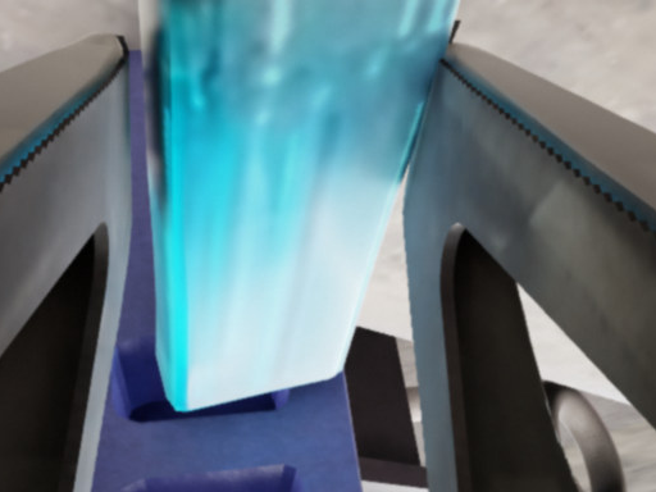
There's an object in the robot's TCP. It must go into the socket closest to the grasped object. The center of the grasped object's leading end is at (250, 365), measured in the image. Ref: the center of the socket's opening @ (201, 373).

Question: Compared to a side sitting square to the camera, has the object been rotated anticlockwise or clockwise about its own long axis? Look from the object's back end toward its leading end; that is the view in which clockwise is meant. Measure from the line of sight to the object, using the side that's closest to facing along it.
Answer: anticlockwise
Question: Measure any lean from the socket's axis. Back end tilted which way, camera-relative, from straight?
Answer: Away from the camera.
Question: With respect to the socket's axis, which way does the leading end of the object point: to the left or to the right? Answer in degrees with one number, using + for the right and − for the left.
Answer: 0
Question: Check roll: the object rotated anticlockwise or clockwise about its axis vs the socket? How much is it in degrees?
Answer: anticlockwise, 10 degrees
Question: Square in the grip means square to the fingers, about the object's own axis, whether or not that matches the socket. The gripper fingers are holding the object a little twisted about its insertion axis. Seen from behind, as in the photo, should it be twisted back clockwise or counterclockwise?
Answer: Clockwise
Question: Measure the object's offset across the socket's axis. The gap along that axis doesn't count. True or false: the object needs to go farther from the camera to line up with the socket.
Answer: True
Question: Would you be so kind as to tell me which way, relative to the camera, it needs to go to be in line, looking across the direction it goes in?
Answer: Away from the camera
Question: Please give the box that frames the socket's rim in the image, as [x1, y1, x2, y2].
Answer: [111, 326, 289, 422]
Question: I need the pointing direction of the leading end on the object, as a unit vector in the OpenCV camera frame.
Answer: [-0.08, 0.55, 0.83]
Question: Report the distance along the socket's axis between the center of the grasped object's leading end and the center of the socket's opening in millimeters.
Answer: 10 mm
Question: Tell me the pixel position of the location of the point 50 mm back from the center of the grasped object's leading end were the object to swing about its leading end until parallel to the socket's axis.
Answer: (267, 130)
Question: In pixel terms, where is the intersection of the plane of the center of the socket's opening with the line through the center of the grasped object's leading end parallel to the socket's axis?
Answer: (247, 393)
